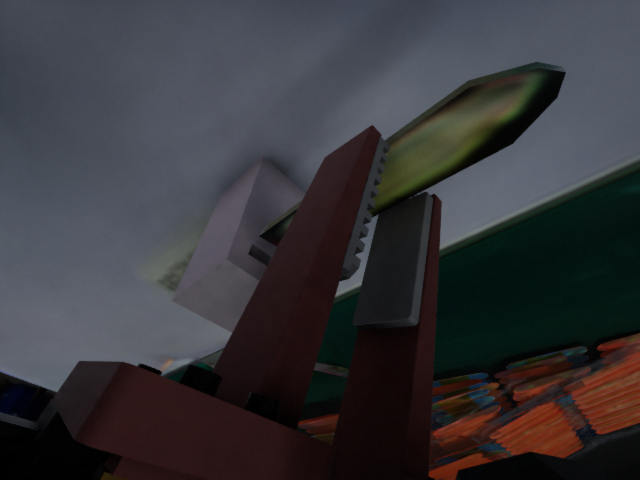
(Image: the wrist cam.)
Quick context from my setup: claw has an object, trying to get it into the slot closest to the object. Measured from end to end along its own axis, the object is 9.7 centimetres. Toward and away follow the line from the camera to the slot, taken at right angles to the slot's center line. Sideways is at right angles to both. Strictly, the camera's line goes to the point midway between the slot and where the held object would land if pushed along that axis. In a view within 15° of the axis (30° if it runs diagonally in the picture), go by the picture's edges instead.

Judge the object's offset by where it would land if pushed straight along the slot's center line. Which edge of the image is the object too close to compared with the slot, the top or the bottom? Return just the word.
top
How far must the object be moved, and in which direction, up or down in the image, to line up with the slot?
3.6 mm down
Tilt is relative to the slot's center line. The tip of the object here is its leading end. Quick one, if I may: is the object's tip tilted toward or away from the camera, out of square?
Away
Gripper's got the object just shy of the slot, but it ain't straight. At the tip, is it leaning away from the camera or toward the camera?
Away
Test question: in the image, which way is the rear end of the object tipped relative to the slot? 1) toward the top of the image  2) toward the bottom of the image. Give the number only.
2
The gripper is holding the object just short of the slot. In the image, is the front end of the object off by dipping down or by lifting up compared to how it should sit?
up
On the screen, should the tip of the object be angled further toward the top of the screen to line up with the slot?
No
